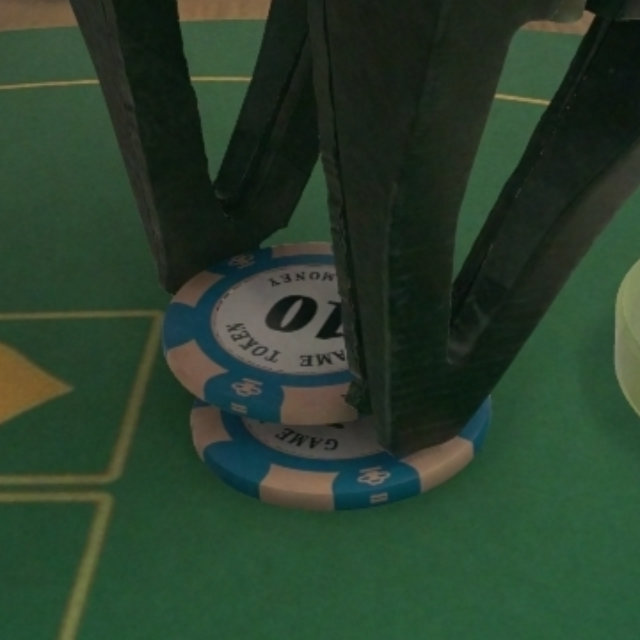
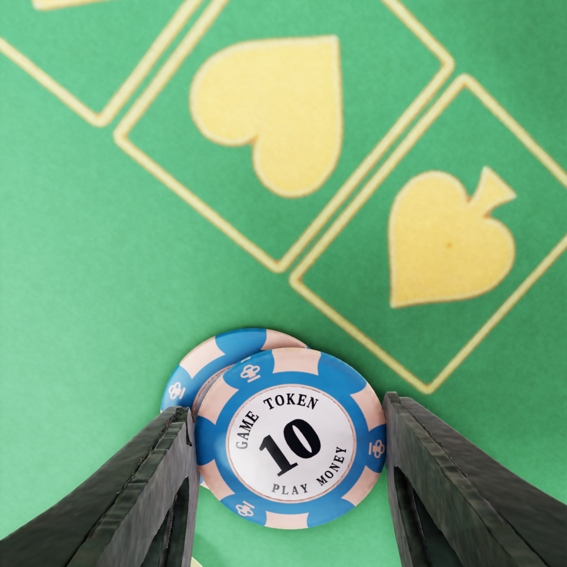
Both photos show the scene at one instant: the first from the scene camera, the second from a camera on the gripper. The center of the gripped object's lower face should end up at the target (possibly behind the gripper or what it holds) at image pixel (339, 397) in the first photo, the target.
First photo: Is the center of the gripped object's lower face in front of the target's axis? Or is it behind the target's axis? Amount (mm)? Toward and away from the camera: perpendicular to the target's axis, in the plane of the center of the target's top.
7 mm behind
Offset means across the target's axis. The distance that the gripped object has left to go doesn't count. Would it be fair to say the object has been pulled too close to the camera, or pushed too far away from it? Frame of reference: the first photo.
pushed
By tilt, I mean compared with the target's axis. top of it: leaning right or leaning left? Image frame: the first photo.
right
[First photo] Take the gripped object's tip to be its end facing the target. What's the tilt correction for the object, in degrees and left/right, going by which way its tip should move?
2° right
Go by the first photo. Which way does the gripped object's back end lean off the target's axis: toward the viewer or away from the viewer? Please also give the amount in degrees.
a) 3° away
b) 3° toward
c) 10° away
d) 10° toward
b
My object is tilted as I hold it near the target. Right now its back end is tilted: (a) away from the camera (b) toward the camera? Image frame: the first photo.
b
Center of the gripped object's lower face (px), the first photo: [310, 336]
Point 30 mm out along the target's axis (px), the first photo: [325, 195]
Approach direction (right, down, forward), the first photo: [0.08, 0.89, 0.45]
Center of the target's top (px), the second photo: [252, 419]
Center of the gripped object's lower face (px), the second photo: [290, 436]
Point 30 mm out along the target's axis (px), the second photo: [253, 515]
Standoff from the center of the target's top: 5 mm
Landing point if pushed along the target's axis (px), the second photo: [288, 424]
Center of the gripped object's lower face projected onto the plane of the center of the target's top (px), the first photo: [312, 369]
